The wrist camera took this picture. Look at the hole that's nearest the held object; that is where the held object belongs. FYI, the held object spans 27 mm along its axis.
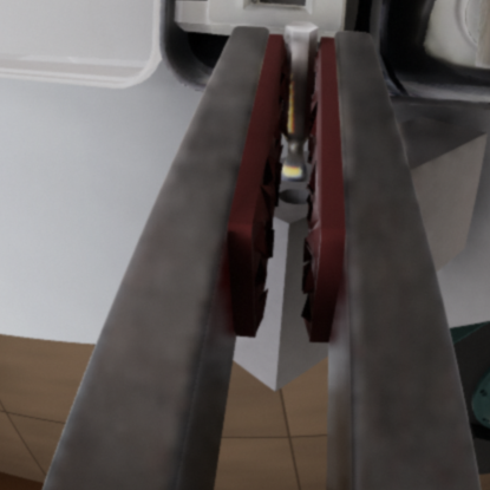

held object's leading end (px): (294, 180)
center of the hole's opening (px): (296, 196)
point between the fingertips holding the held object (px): (299, 83)
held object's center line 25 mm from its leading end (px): (301, 41)
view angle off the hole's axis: 66°
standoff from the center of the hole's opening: 3.1 mm
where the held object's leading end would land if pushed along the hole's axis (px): (292, 197)
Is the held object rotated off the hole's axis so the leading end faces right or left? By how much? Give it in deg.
right, 1°
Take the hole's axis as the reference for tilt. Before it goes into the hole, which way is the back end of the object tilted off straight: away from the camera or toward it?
The back end is tilted 17° toward the camera.
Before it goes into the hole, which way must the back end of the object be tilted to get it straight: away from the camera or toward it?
The back end must be tilted 17° away from the camera.
